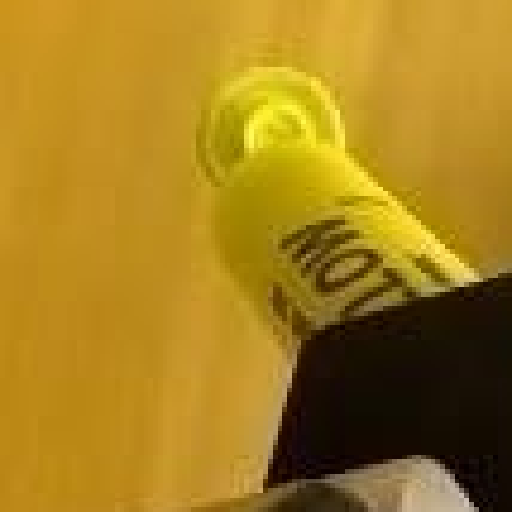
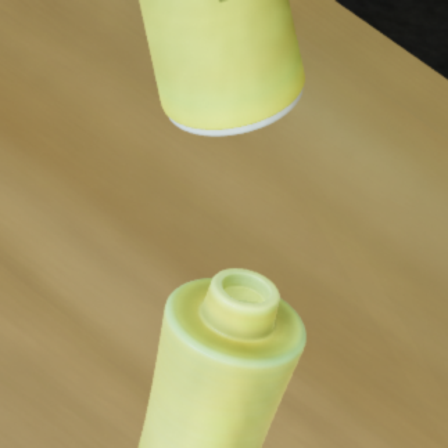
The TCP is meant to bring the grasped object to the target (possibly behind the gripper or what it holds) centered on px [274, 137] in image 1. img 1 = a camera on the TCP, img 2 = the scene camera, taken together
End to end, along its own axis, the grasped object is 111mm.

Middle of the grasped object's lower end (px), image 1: (284, 215)
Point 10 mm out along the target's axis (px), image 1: (284, 133)
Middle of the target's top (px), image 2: (243, 299)
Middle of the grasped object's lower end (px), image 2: (235, 99)
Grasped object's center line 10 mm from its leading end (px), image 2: (220, 31)
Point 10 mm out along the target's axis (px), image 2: (261, 236)
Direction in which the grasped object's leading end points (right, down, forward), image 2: [0.20, 0.80, 0.57]
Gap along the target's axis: 25 mm
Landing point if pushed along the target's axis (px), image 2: (189, 257)
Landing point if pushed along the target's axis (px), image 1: (259, 215)
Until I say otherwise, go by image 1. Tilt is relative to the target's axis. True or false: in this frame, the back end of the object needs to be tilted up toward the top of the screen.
True
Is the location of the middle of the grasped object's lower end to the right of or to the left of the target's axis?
Left
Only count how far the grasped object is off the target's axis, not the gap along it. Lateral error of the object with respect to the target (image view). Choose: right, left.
Left
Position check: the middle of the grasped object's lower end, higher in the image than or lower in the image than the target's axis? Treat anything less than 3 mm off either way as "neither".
Lower
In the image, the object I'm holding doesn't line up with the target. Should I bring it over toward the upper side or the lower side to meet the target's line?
upper
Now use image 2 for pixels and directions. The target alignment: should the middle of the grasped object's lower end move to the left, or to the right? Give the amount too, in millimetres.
8 mm right
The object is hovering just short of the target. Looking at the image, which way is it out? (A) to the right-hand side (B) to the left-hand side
B
